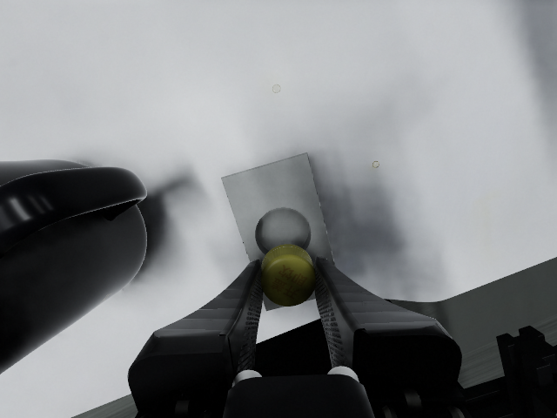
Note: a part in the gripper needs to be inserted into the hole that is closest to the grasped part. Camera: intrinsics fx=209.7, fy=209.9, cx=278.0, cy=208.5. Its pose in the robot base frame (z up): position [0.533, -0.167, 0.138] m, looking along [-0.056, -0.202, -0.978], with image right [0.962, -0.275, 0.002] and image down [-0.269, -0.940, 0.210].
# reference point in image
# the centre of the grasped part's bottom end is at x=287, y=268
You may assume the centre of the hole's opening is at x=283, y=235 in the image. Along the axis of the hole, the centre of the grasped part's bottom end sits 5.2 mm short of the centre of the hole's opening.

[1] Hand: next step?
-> Move the part 19.4 mm nearer to the camera. Then slide it straight in.
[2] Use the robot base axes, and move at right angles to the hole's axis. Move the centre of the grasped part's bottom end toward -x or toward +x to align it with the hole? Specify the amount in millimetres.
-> 3.0 mm +x
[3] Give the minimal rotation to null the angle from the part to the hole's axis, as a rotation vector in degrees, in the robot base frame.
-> [1, -1, 0]
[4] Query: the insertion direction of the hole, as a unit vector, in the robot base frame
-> [0.00, 0.00, -1.00]
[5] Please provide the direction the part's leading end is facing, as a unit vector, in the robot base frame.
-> [-0.02, -0.03, -1.00]
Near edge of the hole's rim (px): x=280, y=207
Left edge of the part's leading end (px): x=261, y=270
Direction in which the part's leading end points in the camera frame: [-0.01, -0.18, 0.98]
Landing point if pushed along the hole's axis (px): x=286, y=264
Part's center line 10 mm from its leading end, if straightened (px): x=287, y=276
